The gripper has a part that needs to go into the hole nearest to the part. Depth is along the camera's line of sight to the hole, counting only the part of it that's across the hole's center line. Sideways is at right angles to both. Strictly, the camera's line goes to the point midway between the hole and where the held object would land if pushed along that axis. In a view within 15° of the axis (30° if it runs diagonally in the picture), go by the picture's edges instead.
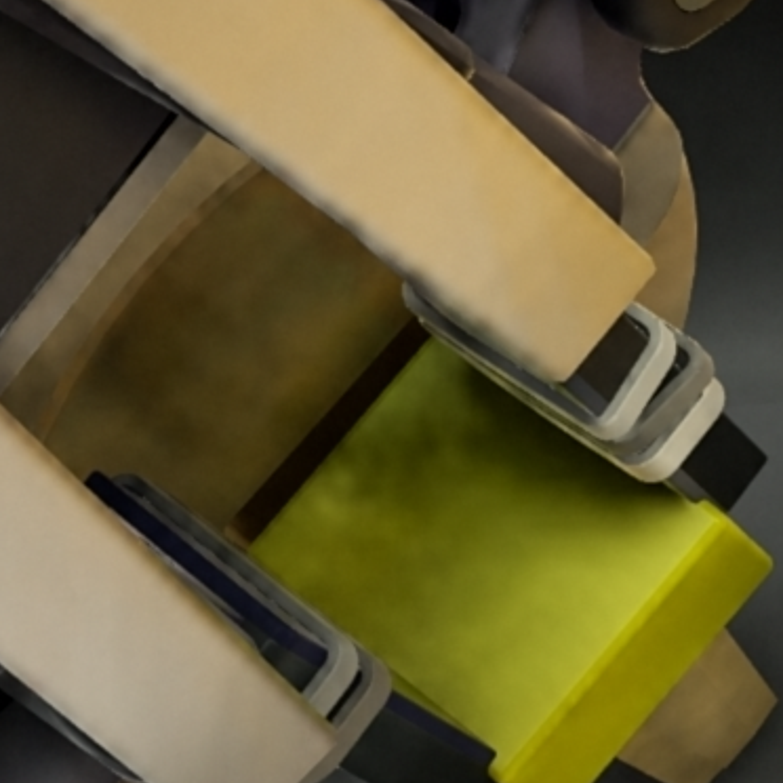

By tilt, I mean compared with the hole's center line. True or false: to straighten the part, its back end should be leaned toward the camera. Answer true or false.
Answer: true
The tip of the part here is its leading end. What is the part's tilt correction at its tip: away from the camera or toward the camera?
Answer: The tip needs 7° away from the camera.
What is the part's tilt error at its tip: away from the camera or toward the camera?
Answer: The tip is off by 7° toward the camera.
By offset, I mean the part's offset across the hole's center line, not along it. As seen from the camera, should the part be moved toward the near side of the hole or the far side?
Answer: far
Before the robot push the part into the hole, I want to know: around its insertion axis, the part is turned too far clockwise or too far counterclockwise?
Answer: Too far counterclockwise
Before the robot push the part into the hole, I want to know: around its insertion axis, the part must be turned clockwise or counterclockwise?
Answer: Clockwise
